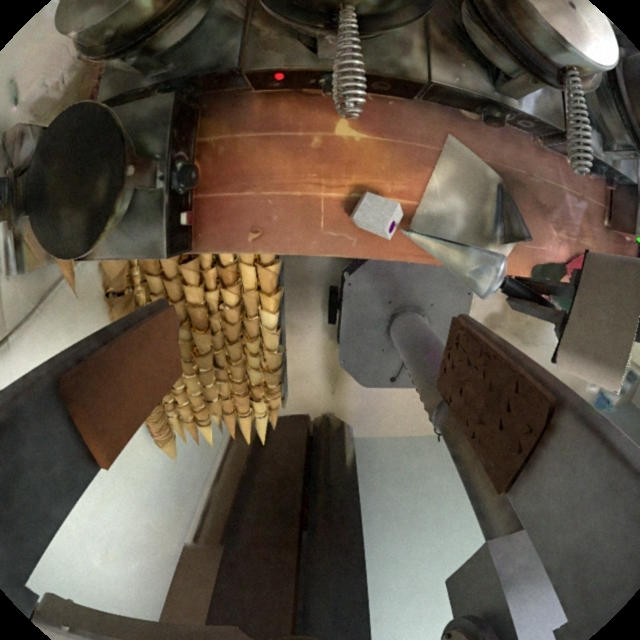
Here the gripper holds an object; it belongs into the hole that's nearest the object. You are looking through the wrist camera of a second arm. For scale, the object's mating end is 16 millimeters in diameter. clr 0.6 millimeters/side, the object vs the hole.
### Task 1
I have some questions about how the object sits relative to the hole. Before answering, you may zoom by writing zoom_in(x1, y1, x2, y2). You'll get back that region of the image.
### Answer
zoom_in(360, 180, 460, 280)
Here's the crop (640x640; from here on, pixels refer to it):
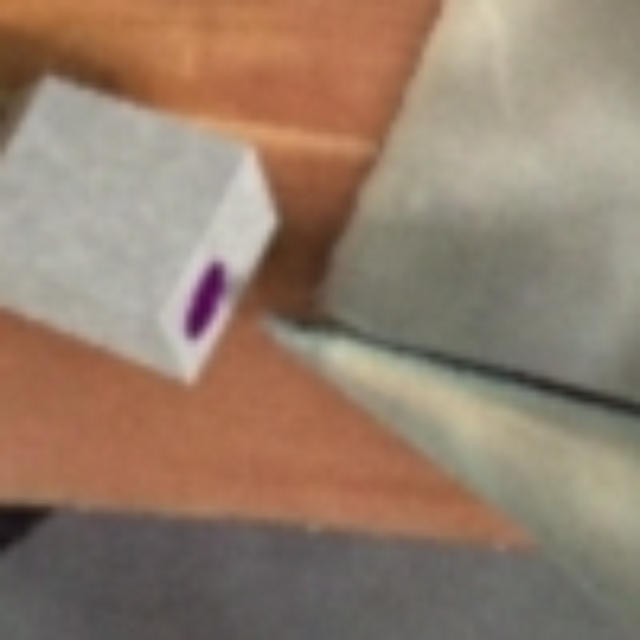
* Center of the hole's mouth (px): (205,301)
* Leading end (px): (257,317)
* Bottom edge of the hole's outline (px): (191,337)
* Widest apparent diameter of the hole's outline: 77 px
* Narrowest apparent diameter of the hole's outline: 26 px
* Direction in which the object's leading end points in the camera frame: [-0.82, -0.48, 0.32]
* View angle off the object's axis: 77°
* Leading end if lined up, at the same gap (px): (259,322)
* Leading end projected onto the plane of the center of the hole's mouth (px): (203,295)
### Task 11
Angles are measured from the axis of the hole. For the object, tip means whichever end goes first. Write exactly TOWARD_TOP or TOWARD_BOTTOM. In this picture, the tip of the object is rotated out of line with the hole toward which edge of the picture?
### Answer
TOWARD_TOP
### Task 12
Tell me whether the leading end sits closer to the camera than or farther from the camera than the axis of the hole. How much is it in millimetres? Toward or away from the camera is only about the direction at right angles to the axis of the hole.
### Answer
Hard to tell from this view: probably between 6 mm closer and 12 mm farther. I'd look again from closer, or from another side.
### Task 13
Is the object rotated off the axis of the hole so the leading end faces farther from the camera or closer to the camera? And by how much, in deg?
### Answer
Closer, 5°
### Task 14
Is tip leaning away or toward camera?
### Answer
toward
